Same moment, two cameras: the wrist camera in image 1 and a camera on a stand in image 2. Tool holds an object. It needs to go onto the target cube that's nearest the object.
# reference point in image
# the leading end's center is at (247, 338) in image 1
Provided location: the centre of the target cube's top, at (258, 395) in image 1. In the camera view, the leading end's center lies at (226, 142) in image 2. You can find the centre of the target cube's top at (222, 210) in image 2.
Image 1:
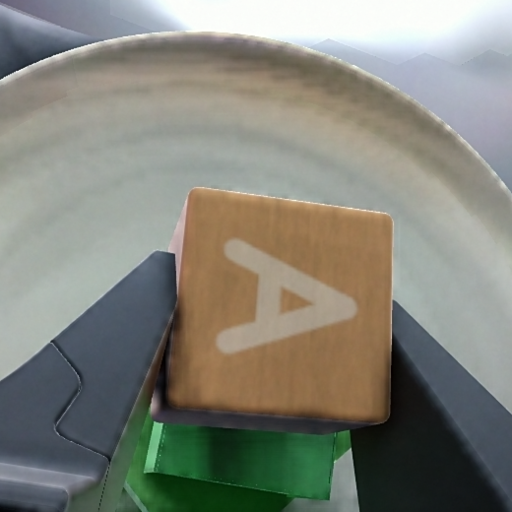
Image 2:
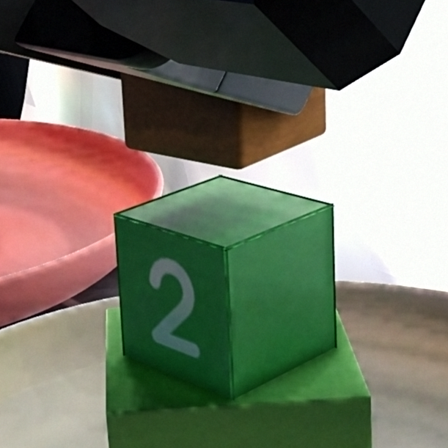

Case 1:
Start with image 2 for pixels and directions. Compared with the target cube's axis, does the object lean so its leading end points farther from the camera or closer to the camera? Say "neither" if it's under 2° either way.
neither

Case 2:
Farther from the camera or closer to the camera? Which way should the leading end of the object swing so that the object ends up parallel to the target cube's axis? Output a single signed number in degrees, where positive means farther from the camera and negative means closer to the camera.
0

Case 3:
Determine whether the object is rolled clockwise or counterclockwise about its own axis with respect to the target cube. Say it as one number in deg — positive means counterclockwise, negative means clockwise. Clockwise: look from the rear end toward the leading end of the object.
6

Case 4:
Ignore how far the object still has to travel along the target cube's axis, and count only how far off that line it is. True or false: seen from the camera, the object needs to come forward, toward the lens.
True

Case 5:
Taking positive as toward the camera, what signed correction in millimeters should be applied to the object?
+8.9 mm

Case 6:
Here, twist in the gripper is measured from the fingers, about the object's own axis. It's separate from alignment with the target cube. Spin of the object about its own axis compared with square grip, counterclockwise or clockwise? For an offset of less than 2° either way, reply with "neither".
counterclockwise
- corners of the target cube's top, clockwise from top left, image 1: (188, 292), (353, 326), (330, 501), (152, 472)
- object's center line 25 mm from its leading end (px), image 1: (282, 307)
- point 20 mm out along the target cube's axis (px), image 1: (284, 382)
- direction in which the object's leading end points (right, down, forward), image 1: [-0.25, 0.29, 0.92]
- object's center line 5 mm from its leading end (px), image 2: (225, 117)
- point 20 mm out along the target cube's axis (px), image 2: (218, 110)
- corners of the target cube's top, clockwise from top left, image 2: (110, 215), (220, 175), (336, 204), (225, 250)
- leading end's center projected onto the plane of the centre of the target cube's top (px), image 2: (228, 195)
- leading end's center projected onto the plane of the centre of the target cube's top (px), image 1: (235, 348)
